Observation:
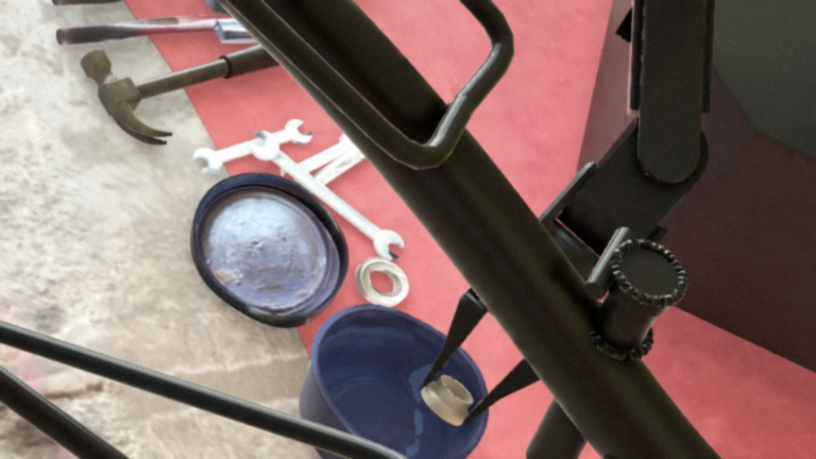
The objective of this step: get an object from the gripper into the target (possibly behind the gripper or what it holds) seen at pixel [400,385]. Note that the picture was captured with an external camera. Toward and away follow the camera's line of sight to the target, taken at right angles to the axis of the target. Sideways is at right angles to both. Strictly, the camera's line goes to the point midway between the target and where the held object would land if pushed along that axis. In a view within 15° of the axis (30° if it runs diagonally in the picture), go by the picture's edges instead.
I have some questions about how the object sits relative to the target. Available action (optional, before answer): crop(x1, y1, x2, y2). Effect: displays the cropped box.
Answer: crop(260, 79, 640, 459)
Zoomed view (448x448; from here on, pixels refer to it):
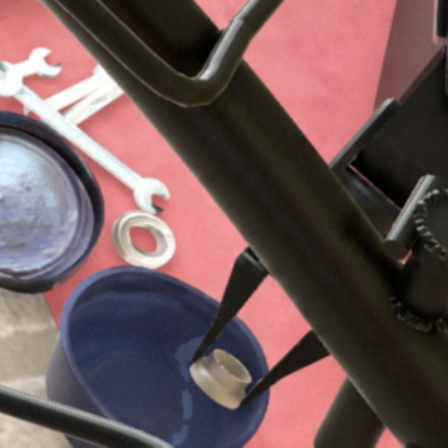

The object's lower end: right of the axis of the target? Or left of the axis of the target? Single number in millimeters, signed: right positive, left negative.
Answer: 33.0

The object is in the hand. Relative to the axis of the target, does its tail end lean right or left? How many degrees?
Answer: 2° right

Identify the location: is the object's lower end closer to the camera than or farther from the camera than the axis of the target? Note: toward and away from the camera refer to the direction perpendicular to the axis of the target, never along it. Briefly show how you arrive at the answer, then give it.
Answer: Bottom at (214, 386), target at (166, 361)
Gap along the axis ≈ 20.5 mm
Pushed straight in, it lands at (200, 403)
Its miss has a component of 10.9 px closer to the camera
Scale that way ≈ 1.23 px/mm
Offset = 10.9 / 1.23 = 8.9 mm
Answer: Closer

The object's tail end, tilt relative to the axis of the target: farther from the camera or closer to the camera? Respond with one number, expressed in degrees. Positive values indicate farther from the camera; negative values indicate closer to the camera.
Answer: 30

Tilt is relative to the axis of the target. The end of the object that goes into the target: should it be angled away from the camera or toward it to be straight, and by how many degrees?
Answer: Away from the camera, 30°
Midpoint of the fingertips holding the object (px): (217, 382)
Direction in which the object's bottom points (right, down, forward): [-0.62, 0.73, 0.29]
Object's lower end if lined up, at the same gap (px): (179, 344)
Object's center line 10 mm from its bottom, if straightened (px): (220, 378)
